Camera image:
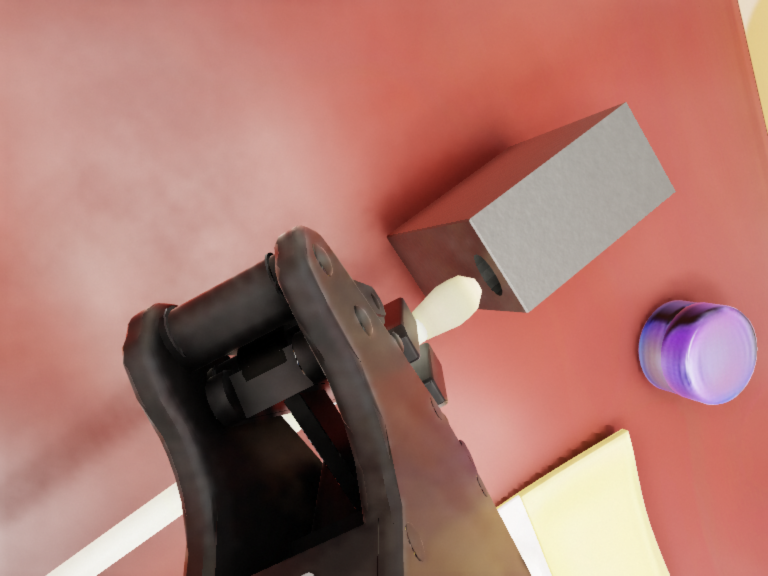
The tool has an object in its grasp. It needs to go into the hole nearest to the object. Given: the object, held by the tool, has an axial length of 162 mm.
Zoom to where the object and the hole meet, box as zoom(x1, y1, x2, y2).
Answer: zoom(410, 230, 530, 350)
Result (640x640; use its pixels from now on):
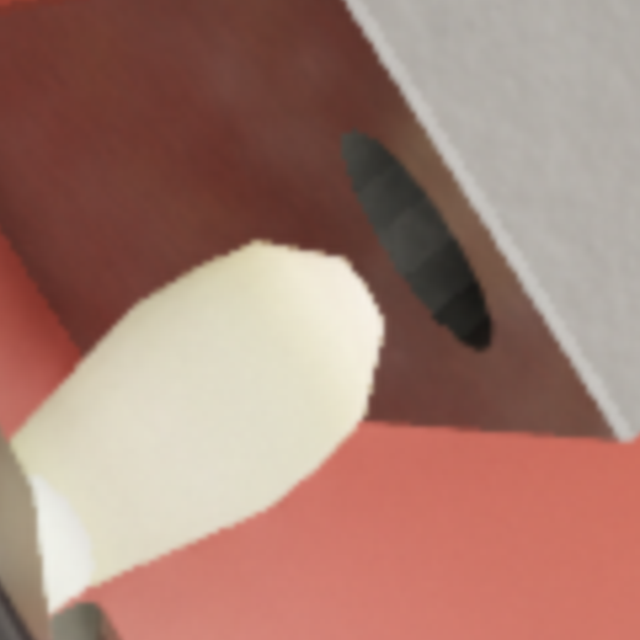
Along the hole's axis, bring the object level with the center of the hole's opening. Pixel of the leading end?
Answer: [420, 246]
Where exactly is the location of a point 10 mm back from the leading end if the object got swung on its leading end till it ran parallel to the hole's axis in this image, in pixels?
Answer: [192, 425]
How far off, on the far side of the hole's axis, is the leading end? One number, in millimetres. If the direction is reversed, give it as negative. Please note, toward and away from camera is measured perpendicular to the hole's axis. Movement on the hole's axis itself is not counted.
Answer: 0
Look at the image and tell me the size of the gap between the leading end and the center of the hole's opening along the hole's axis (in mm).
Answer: 4
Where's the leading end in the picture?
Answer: [359, 294]
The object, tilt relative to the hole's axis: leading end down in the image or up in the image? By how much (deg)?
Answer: 3° down
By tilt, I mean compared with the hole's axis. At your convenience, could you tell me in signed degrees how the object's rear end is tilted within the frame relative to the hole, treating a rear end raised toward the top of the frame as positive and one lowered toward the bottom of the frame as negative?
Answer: +3°
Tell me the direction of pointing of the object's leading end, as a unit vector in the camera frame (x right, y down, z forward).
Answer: [0.81, -0.56, 0.20]
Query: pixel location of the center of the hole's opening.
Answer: [417, 241]
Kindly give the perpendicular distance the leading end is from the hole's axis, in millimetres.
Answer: 0
